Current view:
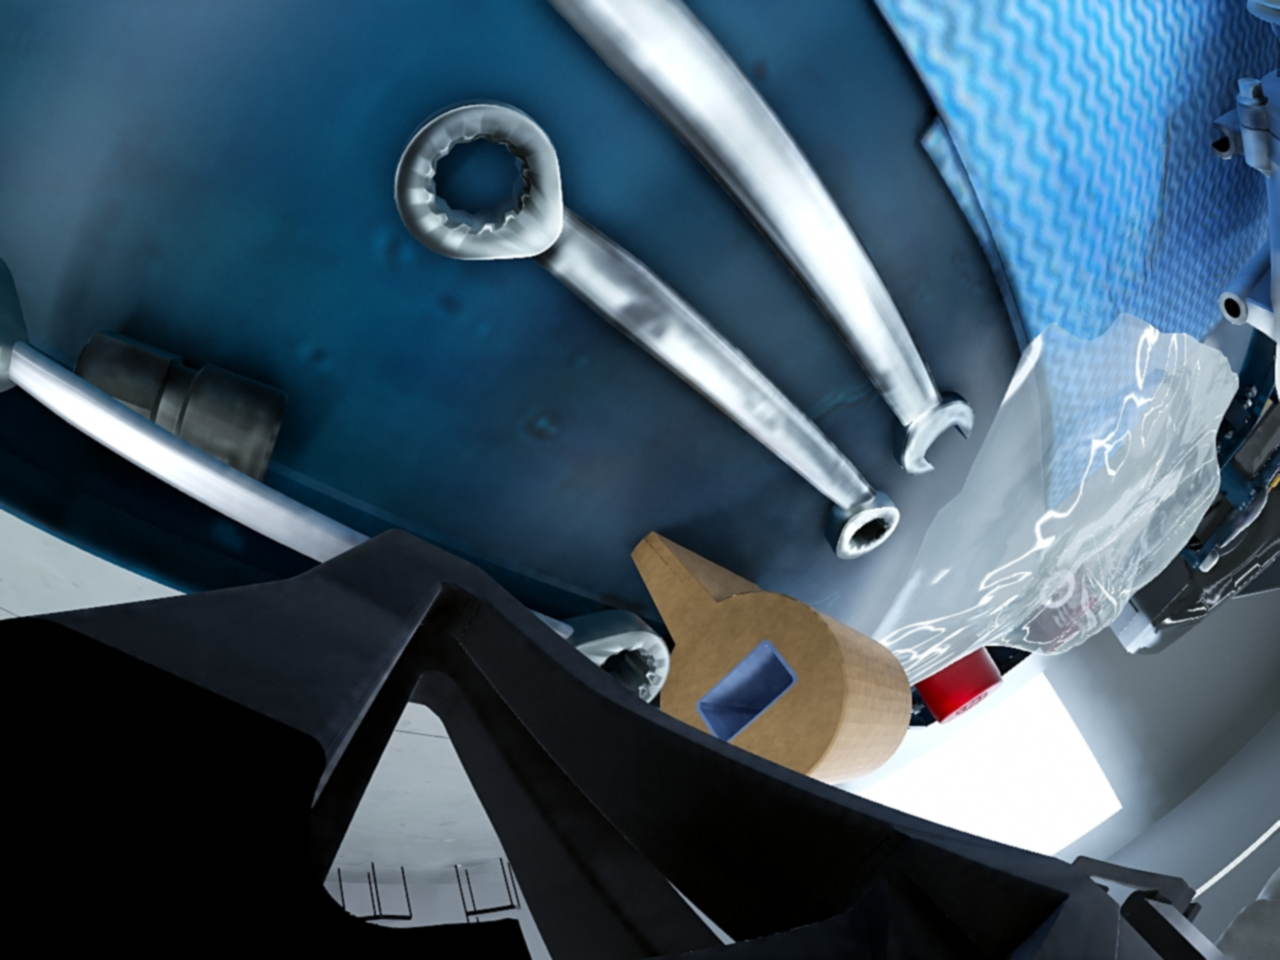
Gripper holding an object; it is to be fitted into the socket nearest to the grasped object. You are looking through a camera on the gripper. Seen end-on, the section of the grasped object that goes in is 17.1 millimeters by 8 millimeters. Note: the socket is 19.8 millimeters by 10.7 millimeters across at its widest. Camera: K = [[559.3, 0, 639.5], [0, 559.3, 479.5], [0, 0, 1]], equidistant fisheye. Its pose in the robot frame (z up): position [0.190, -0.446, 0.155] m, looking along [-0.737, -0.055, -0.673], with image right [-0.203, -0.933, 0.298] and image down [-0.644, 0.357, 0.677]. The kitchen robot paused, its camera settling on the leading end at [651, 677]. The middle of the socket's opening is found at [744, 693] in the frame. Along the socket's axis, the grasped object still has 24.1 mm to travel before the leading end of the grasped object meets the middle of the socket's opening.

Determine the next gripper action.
Swing the object's back end 4 deg toward the bottom of the picture and 8 deg toward the viewer, pivoting on its leading end. Turn it 16 deg clockwise, as seen from its back end. Shift the object 4.6 mm toward the viewer. Then push it straight in.
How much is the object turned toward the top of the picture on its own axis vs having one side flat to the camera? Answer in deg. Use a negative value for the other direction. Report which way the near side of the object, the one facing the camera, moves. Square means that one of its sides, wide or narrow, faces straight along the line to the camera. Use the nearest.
-21
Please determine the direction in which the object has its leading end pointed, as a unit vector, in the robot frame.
[-0.83, -0.54, 0.14]
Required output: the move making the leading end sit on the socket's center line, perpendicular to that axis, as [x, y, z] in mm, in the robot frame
[1.8, -3.2, 2.8]
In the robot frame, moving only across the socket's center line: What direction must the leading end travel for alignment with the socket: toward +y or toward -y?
-y
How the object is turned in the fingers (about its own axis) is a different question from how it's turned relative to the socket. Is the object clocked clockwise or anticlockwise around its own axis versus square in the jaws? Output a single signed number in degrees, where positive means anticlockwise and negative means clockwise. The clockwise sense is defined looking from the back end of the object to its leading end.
7
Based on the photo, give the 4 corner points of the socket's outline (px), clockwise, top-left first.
[697, 704], [764, 641], [795, 680], [722, 744]
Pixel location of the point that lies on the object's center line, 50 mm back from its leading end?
[367, 571]
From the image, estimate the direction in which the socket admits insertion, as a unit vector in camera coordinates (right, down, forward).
[0.63, 0.39, 0.67]
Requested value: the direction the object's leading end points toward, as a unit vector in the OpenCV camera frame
[0.72, 0.44, 0.54]
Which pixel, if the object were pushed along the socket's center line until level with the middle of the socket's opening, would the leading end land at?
[724, 690]
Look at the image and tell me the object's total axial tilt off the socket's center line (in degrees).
9 deg
